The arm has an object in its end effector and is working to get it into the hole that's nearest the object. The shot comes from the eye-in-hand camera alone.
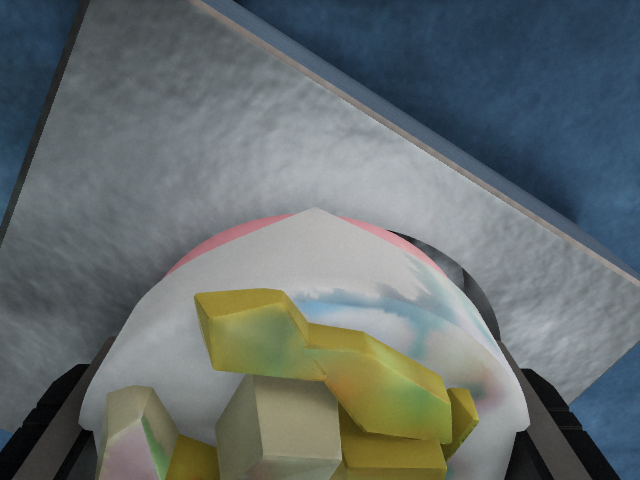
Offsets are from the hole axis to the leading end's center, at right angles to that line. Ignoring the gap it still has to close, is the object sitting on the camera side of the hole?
Yes
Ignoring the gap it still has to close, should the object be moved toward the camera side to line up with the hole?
No
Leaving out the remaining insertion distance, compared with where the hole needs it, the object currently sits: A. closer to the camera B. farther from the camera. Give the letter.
A
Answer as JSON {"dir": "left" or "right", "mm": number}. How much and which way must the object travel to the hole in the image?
{"dir": "right", "mm": 6}
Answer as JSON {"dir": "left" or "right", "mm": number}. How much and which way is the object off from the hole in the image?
{"dir": "left", "mm": 6}
